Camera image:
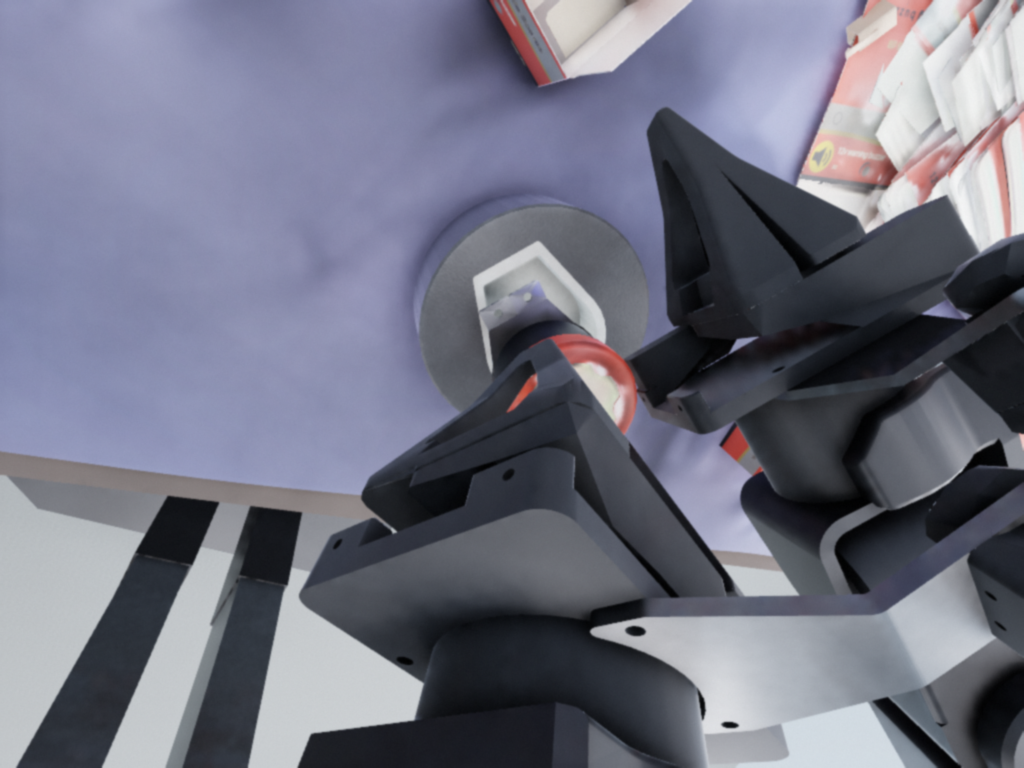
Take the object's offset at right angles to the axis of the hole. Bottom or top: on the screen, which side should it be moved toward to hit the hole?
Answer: top
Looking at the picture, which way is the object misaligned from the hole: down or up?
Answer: Down
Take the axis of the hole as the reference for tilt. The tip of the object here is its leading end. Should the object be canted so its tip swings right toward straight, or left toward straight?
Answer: Left
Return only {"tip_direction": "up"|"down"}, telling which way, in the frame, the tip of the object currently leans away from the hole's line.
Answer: {"tip_direction": "down"}
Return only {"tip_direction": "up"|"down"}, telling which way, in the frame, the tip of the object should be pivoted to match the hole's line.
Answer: {"tip_direction": "up"}
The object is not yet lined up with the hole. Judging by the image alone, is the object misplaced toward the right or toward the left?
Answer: Toward the left
